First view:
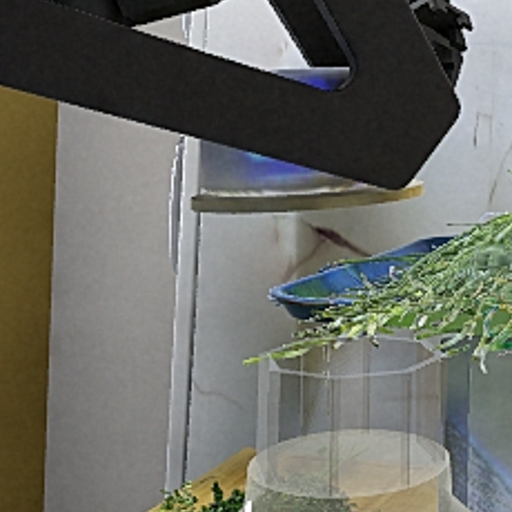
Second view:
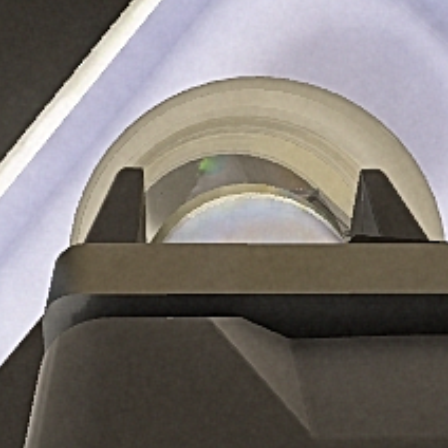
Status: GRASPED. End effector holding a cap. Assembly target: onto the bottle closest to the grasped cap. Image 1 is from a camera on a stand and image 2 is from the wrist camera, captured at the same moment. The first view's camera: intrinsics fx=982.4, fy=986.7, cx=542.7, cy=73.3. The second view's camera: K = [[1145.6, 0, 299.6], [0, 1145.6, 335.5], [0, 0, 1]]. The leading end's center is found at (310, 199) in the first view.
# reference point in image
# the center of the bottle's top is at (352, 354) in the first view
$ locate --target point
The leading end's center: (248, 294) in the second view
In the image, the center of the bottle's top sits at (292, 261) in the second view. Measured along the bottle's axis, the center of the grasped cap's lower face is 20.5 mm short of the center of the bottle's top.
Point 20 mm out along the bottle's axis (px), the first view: (355, 207)
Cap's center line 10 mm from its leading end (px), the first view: (307, 130)
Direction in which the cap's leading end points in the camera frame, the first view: [0.05, 1.00, -0.03]
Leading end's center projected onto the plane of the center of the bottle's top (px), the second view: (242, 292)
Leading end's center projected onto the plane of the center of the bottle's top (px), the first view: (307, 343)
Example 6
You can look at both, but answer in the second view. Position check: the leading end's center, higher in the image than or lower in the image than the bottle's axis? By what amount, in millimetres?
Lower, 5 mm
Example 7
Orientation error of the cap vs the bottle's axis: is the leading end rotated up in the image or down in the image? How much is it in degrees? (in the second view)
Up, 3.8°
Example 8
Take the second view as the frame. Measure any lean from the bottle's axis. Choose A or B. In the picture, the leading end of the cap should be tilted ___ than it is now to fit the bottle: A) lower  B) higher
A
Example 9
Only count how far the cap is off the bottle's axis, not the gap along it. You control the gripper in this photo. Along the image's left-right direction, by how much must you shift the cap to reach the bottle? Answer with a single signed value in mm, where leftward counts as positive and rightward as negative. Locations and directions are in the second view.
-8 mm
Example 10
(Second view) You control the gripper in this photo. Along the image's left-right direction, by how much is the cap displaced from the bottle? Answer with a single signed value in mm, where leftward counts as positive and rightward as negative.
+8 mm
